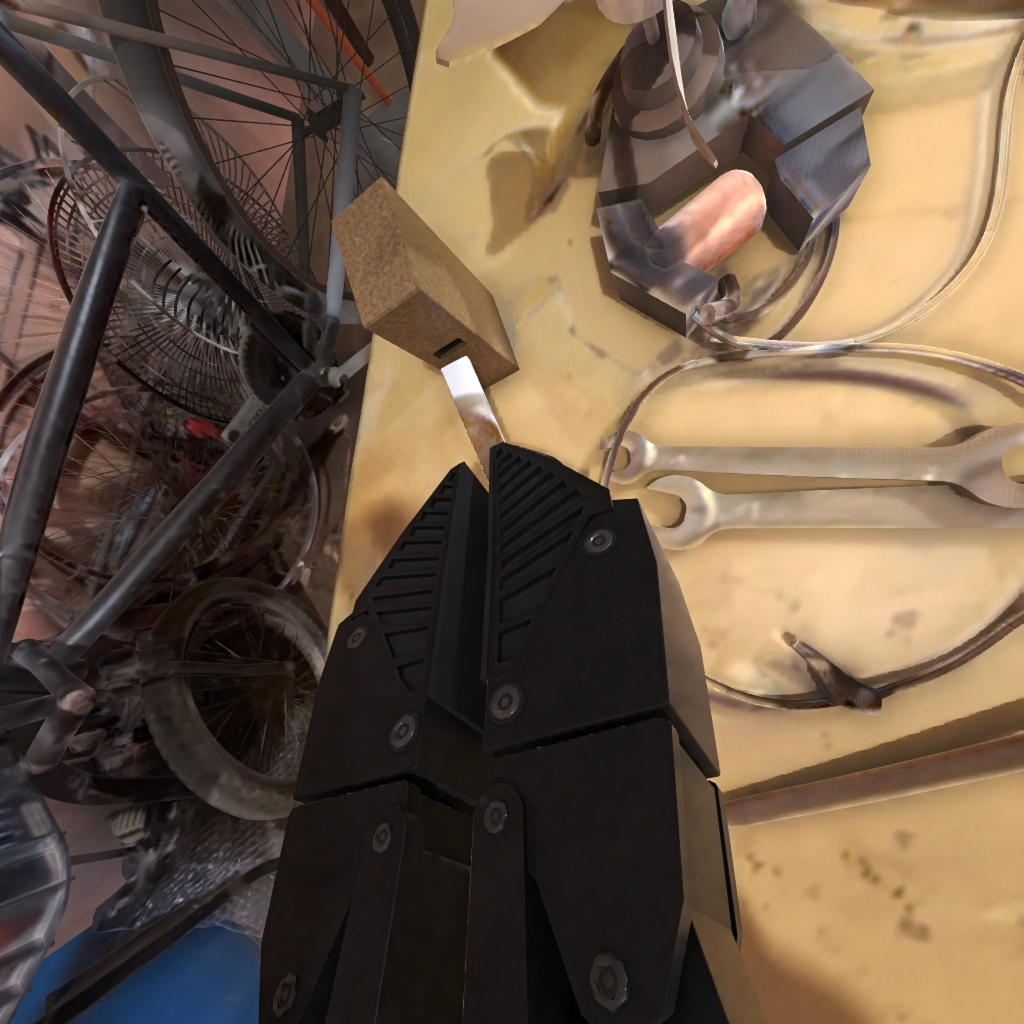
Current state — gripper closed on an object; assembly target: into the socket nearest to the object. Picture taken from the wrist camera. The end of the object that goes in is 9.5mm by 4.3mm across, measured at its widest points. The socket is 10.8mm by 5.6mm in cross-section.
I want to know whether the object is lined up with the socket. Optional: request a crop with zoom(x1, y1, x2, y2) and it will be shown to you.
zoom(360, 290, 550, 480)
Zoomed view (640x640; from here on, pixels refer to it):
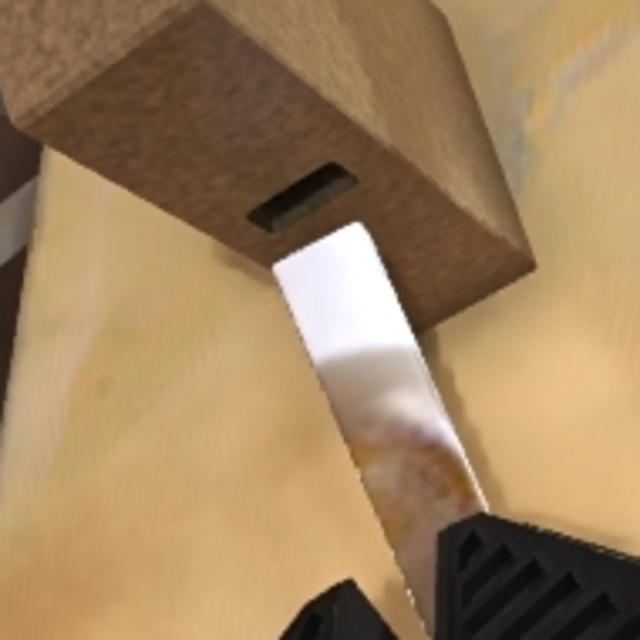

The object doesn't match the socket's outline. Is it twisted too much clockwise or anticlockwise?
clockwise

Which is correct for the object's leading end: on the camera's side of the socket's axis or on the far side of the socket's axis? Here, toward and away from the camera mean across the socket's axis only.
Camera's side

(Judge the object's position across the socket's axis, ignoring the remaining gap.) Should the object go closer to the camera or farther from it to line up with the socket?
Farther
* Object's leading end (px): [320, 252]
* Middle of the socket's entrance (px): [302, 198]
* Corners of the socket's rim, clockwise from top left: [241, 216], [332, 159], [362, 181], [274, 236]
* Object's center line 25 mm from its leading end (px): [423, 489]
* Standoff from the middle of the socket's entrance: 7.2 mm
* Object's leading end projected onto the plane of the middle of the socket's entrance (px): [298, 185]
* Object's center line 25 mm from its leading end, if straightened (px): [403, 495]
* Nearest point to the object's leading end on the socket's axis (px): [325, 265]
